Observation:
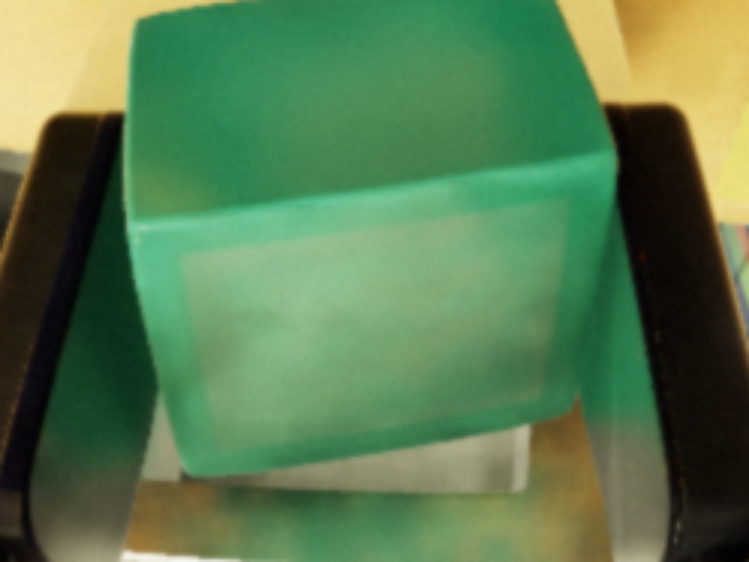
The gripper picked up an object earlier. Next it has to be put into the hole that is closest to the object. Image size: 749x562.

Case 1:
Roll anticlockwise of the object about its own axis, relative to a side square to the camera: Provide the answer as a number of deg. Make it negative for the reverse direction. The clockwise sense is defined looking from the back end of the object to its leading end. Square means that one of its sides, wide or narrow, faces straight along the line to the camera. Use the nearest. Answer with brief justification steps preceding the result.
Across its leading end, its midline runs from (175, 383) to (551, 323)
Square to the camera, that would run from (176, 353) to (558, 351)
So it's rolled about 11° anticlockwise
Final answer: +11

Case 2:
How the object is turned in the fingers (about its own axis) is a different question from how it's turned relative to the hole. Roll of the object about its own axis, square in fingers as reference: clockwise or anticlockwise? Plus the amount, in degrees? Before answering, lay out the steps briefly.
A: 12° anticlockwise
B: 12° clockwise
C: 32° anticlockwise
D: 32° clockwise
Across its leading end, its midline runs from (175, 383) to (551, 323)
Square in the fingers, that would run from (176, 350) to (559, 355)
So it's rolled about 12° anticlockwise
Final answer: A

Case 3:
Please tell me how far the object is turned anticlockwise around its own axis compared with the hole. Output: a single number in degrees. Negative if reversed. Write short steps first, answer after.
Across its leading end, its midline runs from (175, 383) to (551, 323)
Matched to the hole, that would run from (177, 347) to (559, 358)
So it's rolled about 14° anticlockwise
Final answer: +14
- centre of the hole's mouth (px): (342, 378)
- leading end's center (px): (367, 356)
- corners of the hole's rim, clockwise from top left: (170, 273), (529, 283), (545, 493), (126, 477)
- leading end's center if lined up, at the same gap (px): (341, 357)
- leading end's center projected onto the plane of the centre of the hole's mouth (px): (367, 377)
